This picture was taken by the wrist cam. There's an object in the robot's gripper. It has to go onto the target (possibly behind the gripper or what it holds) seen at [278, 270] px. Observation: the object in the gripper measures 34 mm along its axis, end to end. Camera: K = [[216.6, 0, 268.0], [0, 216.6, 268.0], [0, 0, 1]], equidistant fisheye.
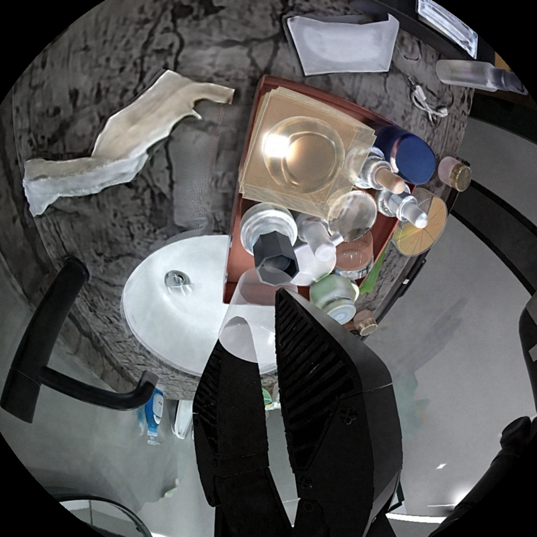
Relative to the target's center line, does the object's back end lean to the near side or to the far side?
Near side
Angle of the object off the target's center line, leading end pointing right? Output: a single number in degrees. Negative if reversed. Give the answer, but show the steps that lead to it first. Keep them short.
Leading end at [267, 290]
30 mm back along its center line: [255, 338]
If it were straight, that would be at [276, 340]
The difference has a component of 19.5 px left
At about 2.34 px/mm, that's 19.5 / 2.34 = 8.3 mm
Its back end leans asin(8.3 / 30) = 16° that way, so its leading end points right
Answer: +16
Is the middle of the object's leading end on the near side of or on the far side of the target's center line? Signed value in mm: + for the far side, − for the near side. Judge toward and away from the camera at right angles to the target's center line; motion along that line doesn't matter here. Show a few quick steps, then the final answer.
Leading end at [267, 290], target at [278, 270]
Gap along the axis ≈ 15.9 mm
Pushed straight on, it lands at [264, 270]
Its miss has a component of 3.5 px to the near side
Scale that way ≈ 1.28 px/mm
Offset = 3.5 / 1.28 = 2.7 mm
Answer: -2.7
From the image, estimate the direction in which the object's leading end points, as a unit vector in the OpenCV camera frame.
[0.16, -0.61, 0.78]
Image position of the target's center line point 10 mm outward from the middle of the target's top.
[281, 282]
